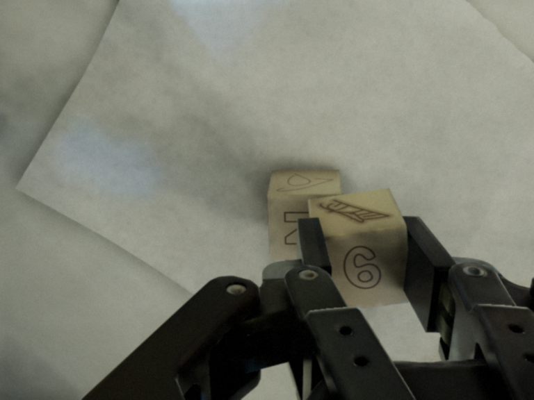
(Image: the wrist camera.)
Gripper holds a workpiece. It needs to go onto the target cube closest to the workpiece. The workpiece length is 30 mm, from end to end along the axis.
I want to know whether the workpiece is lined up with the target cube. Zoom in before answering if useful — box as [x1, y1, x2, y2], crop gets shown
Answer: [200, 70, 460, 330]
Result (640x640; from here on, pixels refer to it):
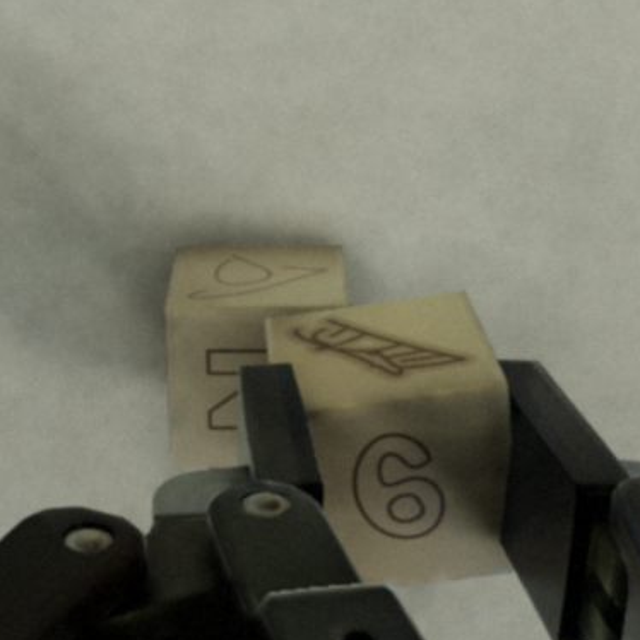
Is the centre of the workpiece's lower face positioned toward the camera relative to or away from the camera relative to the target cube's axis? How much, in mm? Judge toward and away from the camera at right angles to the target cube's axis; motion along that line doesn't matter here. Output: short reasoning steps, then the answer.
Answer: Leading end at [373, 390], target cube at [258, 390]
Gap along the axis ≈ 8.9 mm
Pushed straight on, it lands at [368, 365]
Its miss has a component of 16.8 px toward the camera
Scale that way ≈ 5.58 px/mm
Offset = 16.8 / 5.58 = 3.0 mm
Answer: Toward, 3.0 mm
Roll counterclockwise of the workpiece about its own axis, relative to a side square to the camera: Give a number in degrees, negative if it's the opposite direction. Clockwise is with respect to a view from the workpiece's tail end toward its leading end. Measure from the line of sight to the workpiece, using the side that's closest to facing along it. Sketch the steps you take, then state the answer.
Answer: Across its leading end, its midline runs from [277, 403] to [470, 376]
Square to the camera, that would run from [279, 412] to [469, 367]
So it's rolled about 6° clockwise
Answer: -6
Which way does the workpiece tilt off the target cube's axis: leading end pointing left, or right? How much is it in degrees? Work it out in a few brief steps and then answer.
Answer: Leading end at [373, 390]
20 mm back along its center line: [390, 458]
If it were straight, that would be at [385, 454]
The difference has a component of 5.7 px right
At about 7.34 px/mm, that's 5.7 / 7.34 = 0.8 mm
Its tail end leans asin(0.8 / 20) = 2° that way, so its leading end points left
Answer: Left, 2°
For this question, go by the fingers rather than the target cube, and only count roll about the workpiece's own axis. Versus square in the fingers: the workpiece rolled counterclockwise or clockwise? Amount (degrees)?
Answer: Counterclockwise, 10°
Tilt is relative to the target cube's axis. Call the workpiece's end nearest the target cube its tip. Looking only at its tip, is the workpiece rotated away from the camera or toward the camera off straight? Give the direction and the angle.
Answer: Toward the camera, 2°
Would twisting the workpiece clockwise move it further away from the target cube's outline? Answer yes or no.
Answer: No
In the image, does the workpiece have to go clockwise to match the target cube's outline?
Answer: Yes.
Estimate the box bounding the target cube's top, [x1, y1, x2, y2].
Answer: [163, 305, 352, 470]
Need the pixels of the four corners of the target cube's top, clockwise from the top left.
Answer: [163, 306], [352, 305], [348, 470], [170, 469]
